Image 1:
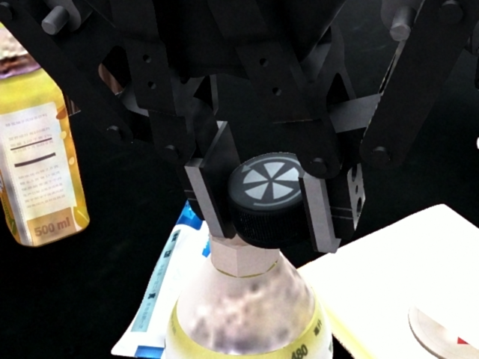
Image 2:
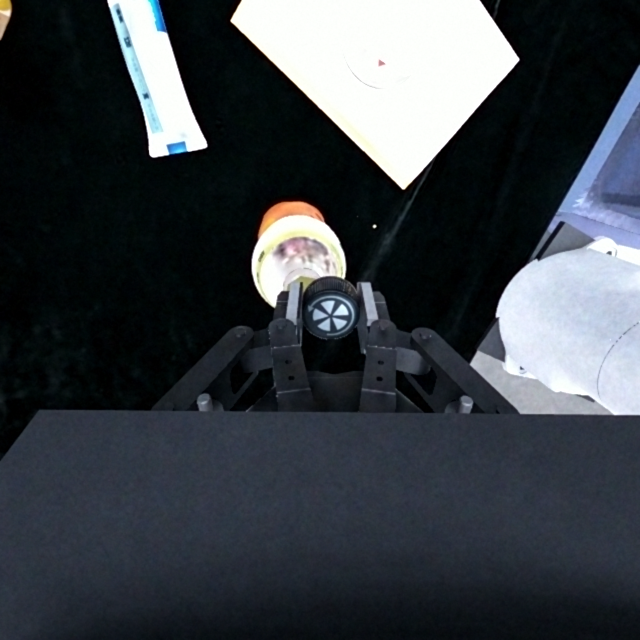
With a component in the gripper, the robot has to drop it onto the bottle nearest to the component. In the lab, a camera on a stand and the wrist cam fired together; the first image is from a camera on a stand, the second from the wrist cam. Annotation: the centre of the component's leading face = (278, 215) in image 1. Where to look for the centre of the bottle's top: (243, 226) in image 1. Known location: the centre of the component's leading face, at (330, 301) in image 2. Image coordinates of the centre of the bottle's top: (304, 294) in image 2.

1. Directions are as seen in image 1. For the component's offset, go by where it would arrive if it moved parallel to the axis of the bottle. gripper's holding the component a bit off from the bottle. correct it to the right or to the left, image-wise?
to the left
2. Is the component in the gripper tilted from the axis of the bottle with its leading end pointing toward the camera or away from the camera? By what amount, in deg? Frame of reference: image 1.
Away, 7°
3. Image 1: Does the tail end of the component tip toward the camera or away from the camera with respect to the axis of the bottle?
Toward
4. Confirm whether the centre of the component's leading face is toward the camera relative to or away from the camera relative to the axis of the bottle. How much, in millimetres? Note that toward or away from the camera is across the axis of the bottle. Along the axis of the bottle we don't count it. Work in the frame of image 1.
Toward, 6 mm
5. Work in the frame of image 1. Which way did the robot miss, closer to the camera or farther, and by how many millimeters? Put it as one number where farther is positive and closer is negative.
-6 mm
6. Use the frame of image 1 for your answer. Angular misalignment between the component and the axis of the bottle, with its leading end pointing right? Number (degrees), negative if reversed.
9
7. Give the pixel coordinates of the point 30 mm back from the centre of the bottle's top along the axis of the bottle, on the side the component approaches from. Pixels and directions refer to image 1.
(240, 155)
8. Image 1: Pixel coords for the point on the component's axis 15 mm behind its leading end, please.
(271, 182)
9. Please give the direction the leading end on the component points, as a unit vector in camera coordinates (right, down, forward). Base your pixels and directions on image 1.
[0.20, 0.75, 0.63]
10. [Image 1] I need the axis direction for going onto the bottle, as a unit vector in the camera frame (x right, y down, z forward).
[0.04, 0.84, 0.55]
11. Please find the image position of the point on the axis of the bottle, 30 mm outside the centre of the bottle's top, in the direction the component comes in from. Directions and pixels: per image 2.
(308, 313)
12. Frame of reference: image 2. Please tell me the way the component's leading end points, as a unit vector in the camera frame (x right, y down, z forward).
[0.01, -0.54, 0.84]
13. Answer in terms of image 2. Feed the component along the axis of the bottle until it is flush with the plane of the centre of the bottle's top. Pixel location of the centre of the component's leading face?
(328, 295)
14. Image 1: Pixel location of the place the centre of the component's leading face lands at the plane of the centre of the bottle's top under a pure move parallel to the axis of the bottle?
(279, 236)
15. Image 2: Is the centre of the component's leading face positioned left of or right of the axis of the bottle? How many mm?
Right, 13 mm
